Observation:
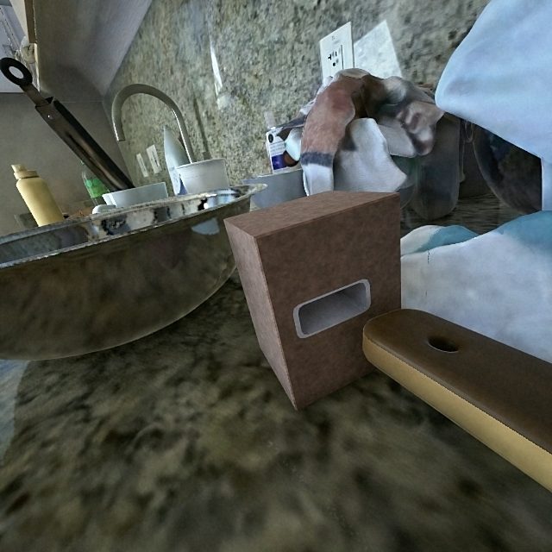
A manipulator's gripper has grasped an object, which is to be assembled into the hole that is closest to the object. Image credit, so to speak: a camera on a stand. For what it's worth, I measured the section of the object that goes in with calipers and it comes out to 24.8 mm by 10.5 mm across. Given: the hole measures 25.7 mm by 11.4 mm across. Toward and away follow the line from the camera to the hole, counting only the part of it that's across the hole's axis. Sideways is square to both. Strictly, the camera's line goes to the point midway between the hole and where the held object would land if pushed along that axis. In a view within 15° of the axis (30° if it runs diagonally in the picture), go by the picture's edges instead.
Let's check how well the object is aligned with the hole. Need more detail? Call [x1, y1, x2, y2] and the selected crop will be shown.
[240, 160, 540, 460]
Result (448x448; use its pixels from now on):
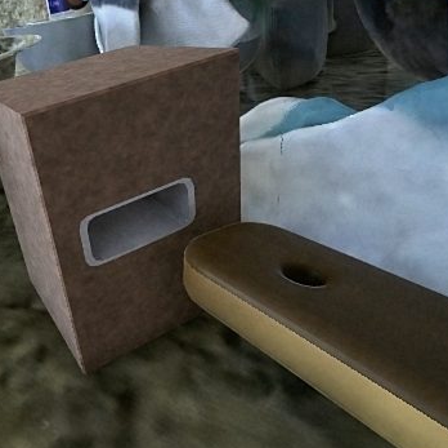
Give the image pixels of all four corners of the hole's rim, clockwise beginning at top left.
(85, 220), (187, 179), (190, 222), (94, 264)
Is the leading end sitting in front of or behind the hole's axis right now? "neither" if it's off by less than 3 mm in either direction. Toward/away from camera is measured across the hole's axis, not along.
behind
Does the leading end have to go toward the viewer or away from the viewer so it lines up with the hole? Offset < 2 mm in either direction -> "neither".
toward
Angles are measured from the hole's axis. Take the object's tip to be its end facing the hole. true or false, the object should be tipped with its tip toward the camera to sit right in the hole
false
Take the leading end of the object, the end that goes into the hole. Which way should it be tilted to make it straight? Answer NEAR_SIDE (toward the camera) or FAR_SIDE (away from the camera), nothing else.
FAR_SIDE
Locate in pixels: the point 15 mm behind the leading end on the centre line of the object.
(275, 284)
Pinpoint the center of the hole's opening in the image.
(141, 221)
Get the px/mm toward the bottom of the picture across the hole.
4.5
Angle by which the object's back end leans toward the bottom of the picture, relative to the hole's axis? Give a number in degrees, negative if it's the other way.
-3
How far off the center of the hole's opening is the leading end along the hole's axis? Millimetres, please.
9 mm
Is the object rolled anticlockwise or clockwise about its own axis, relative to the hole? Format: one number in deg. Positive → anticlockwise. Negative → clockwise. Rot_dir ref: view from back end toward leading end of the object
-9
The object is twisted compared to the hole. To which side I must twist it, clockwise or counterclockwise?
Counterclockwise
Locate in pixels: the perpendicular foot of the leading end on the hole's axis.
(166, 240)
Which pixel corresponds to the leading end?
(209, 246)
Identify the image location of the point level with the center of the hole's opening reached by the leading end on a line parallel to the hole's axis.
(182, 228)
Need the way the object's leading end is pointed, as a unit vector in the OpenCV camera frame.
[-0.45, -0.29, 0.85]
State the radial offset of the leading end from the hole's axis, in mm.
12 mm
